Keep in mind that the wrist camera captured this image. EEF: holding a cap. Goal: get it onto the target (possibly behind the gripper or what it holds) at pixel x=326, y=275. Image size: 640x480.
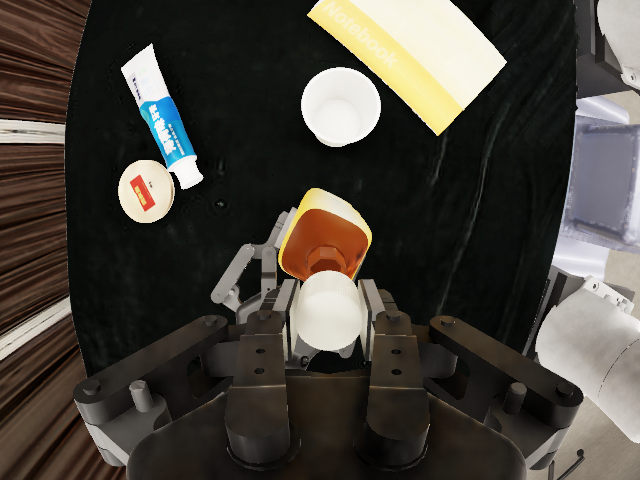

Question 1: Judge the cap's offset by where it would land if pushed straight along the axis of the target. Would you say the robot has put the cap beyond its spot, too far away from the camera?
Yes
